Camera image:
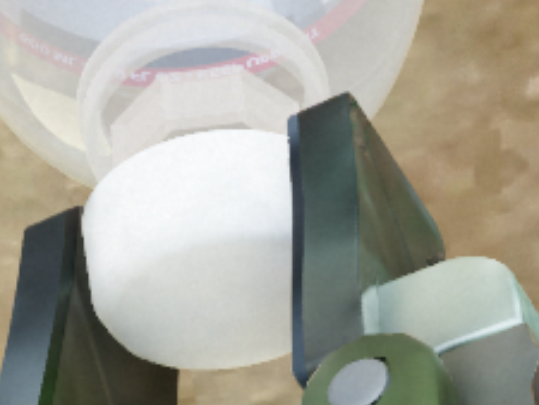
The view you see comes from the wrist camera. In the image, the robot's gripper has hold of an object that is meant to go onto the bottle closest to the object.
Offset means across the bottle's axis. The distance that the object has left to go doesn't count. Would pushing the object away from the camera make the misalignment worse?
No

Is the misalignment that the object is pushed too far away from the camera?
No

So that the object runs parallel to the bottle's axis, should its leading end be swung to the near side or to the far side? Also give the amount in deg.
Far side, 14°

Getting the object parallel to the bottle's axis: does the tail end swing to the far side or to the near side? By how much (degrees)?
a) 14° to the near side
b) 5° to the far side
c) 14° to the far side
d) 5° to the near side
a
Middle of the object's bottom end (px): [214, 210]
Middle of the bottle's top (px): [213, 191]
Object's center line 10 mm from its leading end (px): [228, 296]
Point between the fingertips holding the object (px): [235, 227]
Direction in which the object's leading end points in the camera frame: [-0.11, -0.68, 0.72]
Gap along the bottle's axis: 5.4 mm
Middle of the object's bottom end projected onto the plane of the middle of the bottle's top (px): [209, 175]
